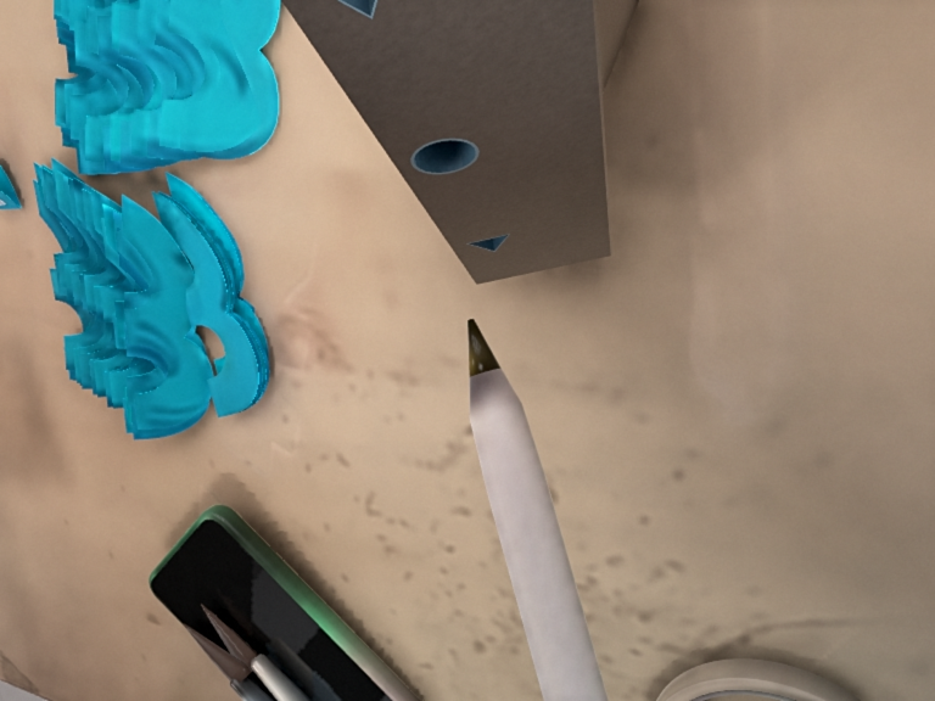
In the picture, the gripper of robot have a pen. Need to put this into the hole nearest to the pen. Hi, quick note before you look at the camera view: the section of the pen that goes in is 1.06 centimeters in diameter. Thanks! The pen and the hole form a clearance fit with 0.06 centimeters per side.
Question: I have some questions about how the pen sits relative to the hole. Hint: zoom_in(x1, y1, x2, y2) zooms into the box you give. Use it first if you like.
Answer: zoom_in(230, 50, 730, 550)
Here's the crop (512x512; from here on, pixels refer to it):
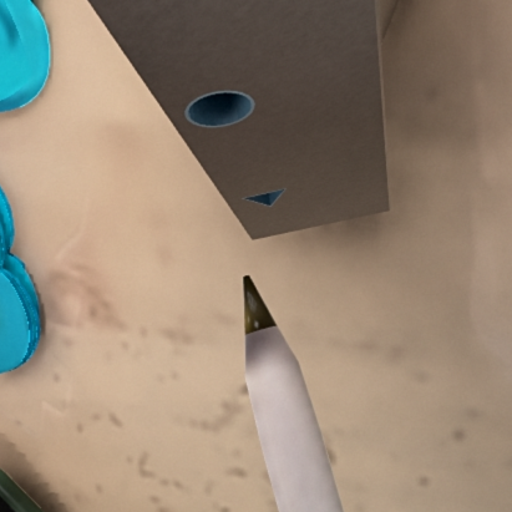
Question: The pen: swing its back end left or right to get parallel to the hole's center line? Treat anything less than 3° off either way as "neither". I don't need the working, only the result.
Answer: Left
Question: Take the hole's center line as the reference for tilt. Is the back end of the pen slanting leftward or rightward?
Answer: It slants rightward.
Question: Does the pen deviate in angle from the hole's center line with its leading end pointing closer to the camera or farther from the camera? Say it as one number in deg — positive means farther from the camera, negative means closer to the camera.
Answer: -9
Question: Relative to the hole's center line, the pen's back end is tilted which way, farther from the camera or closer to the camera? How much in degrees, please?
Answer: 9° farther
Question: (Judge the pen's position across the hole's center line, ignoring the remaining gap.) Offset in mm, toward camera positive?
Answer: -1.6 mm
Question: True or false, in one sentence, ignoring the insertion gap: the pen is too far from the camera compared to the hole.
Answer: True, it is too far from the camera.
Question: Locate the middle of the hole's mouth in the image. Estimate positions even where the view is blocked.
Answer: (219, 109)
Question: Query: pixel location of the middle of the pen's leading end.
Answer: (246, 275)
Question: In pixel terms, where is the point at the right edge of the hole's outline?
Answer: (252, 104)
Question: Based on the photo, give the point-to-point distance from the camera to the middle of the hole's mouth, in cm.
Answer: 14.2 cm
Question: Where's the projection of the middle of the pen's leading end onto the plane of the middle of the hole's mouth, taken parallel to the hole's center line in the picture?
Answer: (220, 114)
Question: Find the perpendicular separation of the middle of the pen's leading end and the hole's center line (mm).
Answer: 1.6
